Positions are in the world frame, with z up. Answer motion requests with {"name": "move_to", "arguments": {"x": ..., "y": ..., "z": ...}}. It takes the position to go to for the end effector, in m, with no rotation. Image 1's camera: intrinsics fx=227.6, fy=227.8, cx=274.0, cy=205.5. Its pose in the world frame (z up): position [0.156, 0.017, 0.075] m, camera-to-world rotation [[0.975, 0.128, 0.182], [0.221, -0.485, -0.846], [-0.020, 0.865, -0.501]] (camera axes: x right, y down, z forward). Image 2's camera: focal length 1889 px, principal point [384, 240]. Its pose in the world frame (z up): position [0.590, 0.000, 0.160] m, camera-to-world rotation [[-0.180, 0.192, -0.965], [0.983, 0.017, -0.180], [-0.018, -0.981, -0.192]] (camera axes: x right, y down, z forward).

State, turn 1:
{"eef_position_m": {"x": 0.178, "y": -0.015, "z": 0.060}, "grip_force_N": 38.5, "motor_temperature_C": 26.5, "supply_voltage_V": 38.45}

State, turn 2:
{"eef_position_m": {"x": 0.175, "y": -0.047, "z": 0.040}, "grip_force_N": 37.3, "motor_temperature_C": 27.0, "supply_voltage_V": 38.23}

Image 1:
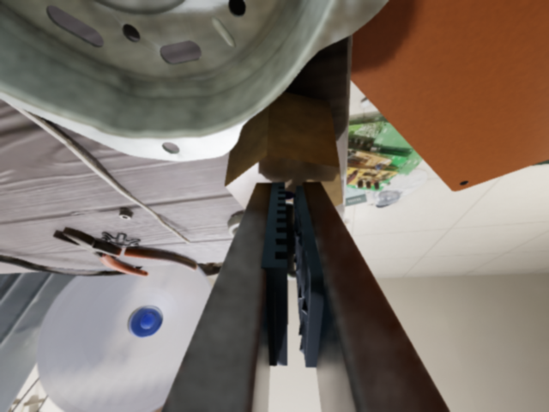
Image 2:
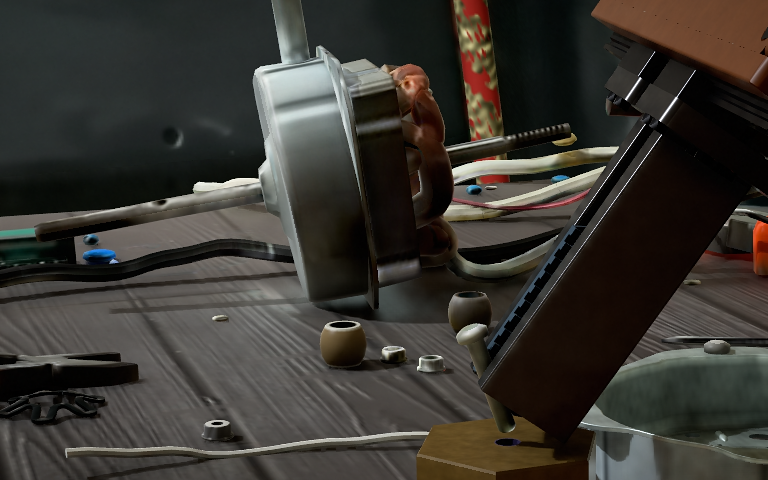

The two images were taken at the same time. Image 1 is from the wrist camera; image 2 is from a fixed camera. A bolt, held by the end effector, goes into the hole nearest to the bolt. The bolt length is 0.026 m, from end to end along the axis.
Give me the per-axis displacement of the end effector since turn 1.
{"x": -0.003, "y": -0.032, "z": -0.020}
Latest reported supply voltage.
38.23 V
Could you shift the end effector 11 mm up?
{"name": "move_to", "arguments": {"x": 0.175, "y": -0.047, "z": 0.051}}
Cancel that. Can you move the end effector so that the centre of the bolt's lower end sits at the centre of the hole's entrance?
{"name": "move_to", "arguments": {"x": 0.175, "y": -0.047, "z": 0.037}}
